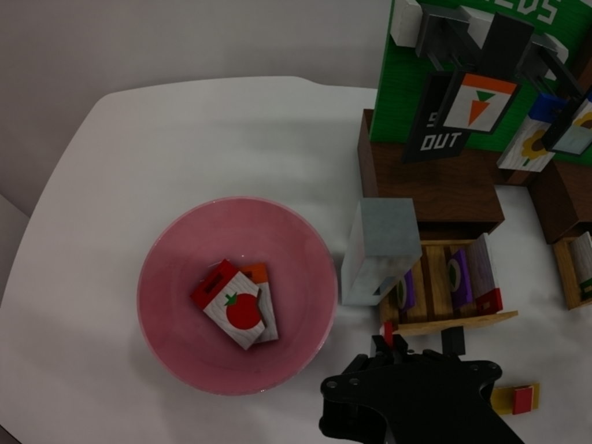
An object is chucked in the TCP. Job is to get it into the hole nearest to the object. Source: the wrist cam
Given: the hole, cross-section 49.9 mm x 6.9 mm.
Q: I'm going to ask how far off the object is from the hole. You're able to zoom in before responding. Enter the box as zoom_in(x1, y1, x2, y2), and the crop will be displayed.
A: zoom_in(330, 260, 430, 360)
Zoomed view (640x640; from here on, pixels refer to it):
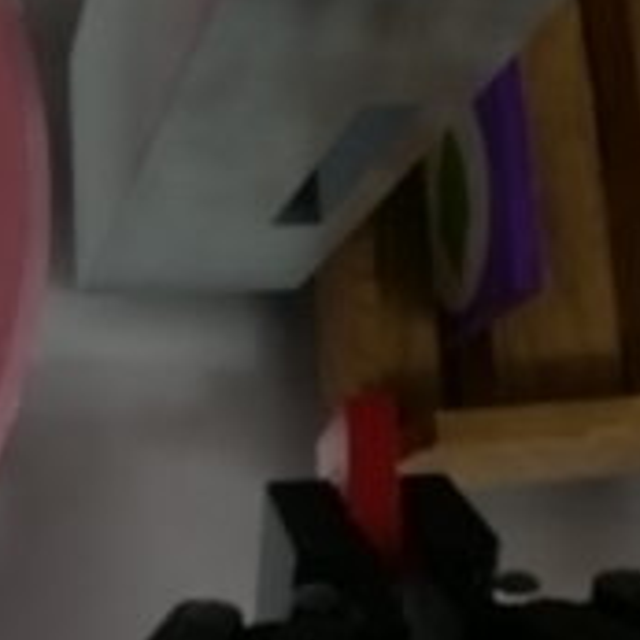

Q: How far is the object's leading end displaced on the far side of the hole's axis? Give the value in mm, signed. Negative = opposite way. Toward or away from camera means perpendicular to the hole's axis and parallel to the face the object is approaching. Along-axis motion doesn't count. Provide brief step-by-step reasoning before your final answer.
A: Leading end at [351, 420], hole at [338, 172]
Gap along the axis ≈ 27.6 mm
Pushed straight in, it lands at [336, 182]
Its miss has a component of 10.2 px away from the camera
Scale that way ≈ 2.22 px/mm
Offset = 10.2 / 2.22 = 4.6 mm
=> 4.6

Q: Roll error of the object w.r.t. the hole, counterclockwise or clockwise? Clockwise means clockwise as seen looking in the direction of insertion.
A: counterclockwise

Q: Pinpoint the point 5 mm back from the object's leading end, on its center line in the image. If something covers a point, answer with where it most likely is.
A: [353, 464]

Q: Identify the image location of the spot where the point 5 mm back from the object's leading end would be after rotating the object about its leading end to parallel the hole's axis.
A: [354, 464]

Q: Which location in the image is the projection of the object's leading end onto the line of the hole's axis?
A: [355, 414]

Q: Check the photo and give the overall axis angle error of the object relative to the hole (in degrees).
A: 1
